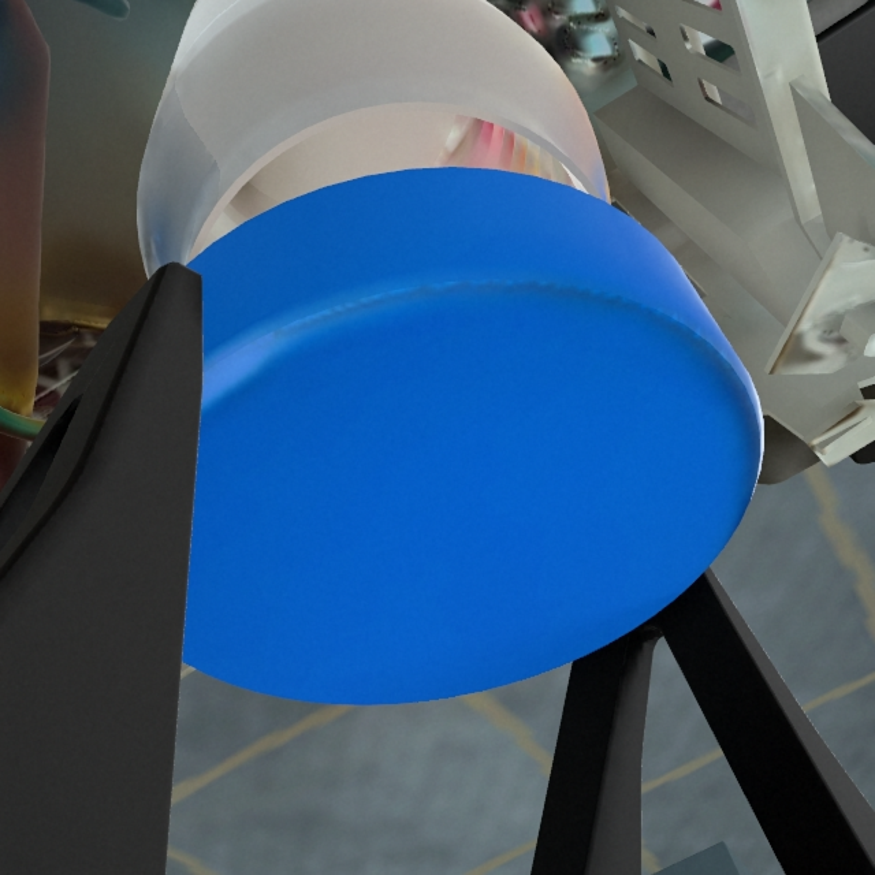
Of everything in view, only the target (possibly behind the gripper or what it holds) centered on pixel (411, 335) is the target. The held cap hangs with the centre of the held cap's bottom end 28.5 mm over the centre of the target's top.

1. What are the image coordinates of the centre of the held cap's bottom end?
(422, 439)

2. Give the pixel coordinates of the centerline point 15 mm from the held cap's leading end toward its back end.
(441, 527)

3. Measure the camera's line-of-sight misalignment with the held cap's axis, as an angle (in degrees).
47°

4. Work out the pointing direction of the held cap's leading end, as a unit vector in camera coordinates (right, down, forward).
[-0.17, -0.71, 0.68]

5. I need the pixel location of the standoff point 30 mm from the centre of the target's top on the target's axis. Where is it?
(446, 444)

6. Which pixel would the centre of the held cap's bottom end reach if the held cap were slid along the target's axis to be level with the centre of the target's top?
(393, 336)

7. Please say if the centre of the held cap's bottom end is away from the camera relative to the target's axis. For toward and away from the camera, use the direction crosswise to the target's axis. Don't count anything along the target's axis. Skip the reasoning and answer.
No

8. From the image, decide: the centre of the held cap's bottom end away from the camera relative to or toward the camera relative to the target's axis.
Toward

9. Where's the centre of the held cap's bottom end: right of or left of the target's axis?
Left

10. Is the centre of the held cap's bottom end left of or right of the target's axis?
Left

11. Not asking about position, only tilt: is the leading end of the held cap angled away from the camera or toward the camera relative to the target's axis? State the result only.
Toward

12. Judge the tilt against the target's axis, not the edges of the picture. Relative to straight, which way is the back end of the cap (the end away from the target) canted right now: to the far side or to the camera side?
Far side
